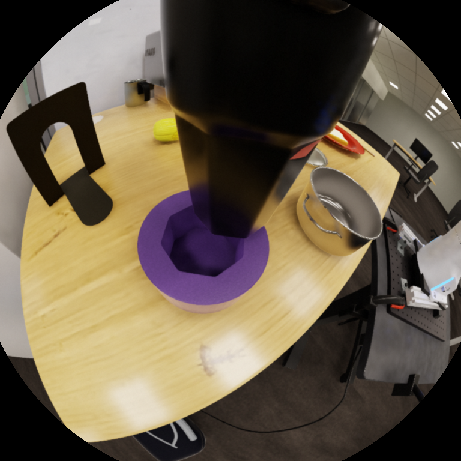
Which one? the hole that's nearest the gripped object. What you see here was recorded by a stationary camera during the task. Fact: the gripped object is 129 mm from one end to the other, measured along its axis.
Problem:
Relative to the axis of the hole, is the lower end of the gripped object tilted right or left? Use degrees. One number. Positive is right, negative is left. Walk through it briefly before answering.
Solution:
Lower end at (232, 206)
50 mm back along its center line: (243, 144)
If it were straight, that would be at (248, 143)
The difference has a component of 4.5 px left
At about 1.98 px/mm, that's 4.5 / 1.98 = 2.3 mm
Its top leans asin(2.3 / 50) = 3° that way, so its lower end points right
So: +3

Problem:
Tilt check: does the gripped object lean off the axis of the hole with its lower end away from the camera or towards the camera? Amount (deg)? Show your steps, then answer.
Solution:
If it were straight, the gripped object would be seen about 43° from end-on
It's seen about 40° from end-on
Its top leans 43 - 40 = 3° towards the camera, so its lower end points away from the camera
So: away, 3°

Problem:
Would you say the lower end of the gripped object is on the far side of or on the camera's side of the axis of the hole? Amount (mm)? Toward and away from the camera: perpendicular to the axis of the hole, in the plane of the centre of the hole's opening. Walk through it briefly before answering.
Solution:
Lower end at (232, 206), hole at (204, 235)
Gap along the axis ≈ 19.9 mm
Pushed straight in, it lands at (228, 222)
Its miss has a component of 16.6 px away from the camera
Scale that way ≈ 1.08 px/mm
Offset = 16.6 / 1.08 = 15.4 mm
So: far side, 15.4 mm
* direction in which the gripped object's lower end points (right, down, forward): [-0.11, 0.52, 0.85]
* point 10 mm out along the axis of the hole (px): (204, 228)
